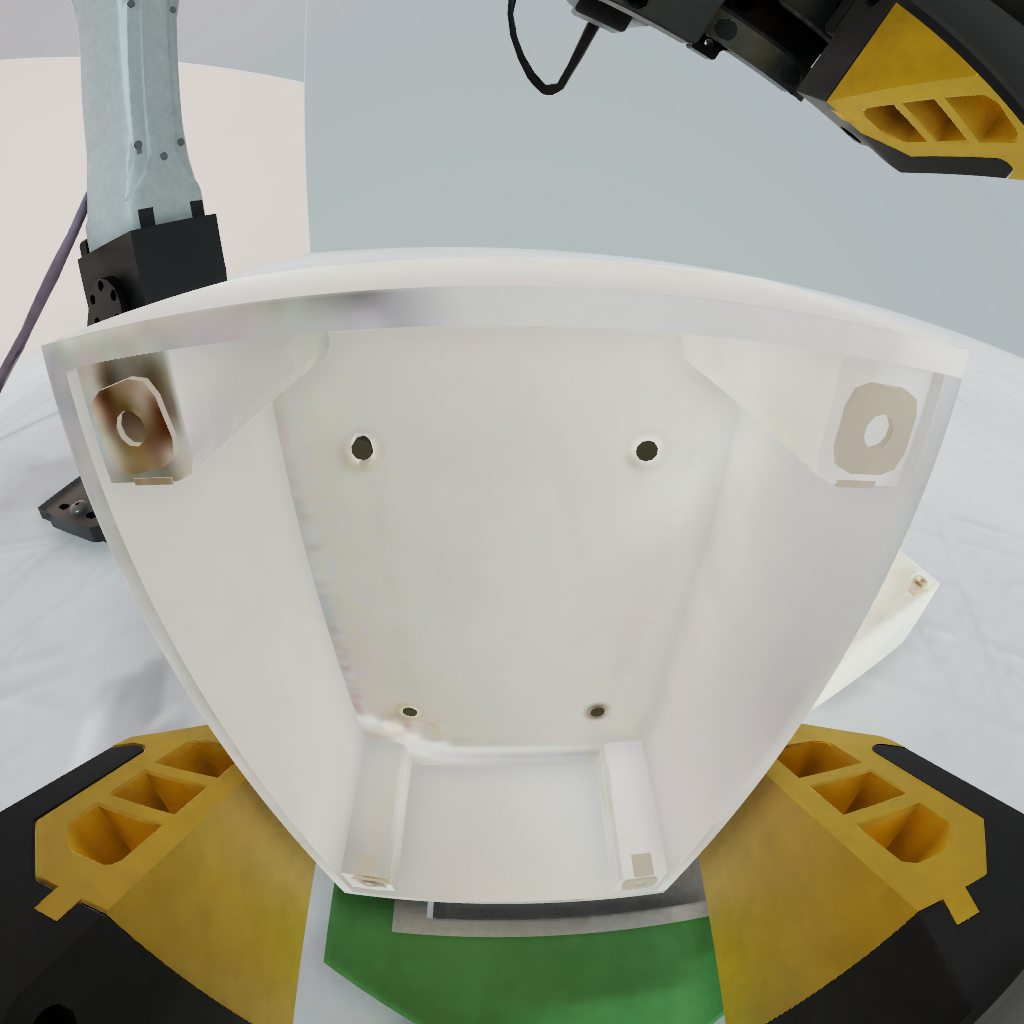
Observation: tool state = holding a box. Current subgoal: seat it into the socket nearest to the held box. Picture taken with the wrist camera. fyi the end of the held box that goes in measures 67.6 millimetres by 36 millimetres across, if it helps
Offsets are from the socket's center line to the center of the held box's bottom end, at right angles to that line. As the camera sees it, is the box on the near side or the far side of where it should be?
the near side
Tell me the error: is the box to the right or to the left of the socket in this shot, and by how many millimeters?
To the left, 17.1 millimeters
